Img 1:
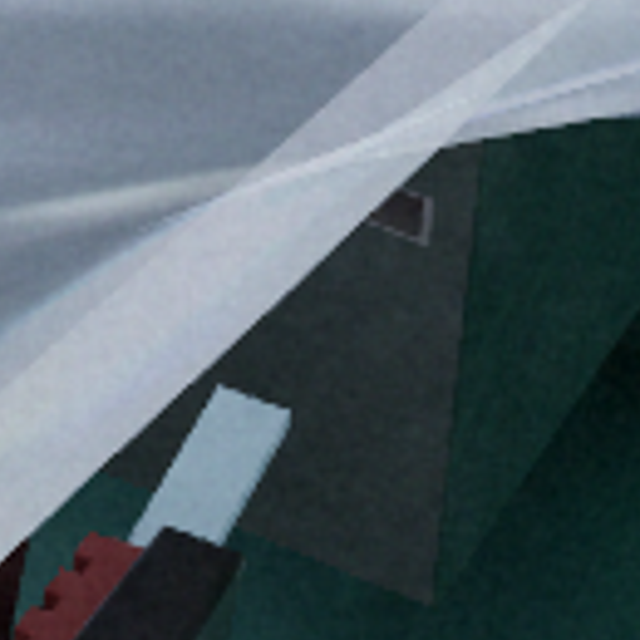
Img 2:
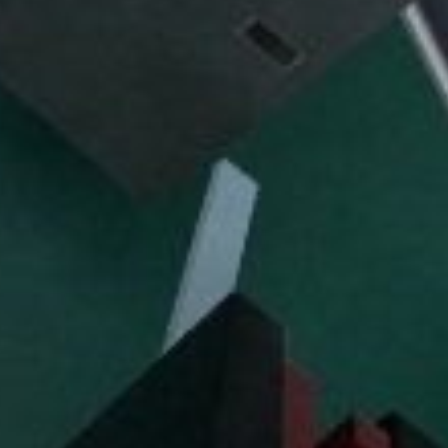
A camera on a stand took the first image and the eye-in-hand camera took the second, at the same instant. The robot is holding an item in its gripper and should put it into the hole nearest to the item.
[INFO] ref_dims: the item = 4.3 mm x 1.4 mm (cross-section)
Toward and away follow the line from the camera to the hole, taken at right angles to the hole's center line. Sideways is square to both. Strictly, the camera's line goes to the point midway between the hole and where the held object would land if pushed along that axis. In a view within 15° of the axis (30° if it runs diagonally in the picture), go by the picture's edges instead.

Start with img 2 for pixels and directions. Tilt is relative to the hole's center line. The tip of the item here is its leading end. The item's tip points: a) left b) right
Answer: a

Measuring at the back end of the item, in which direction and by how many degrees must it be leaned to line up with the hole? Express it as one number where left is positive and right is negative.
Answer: +5°

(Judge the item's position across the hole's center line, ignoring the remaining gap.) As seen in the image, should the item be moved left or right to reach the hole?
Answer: Left
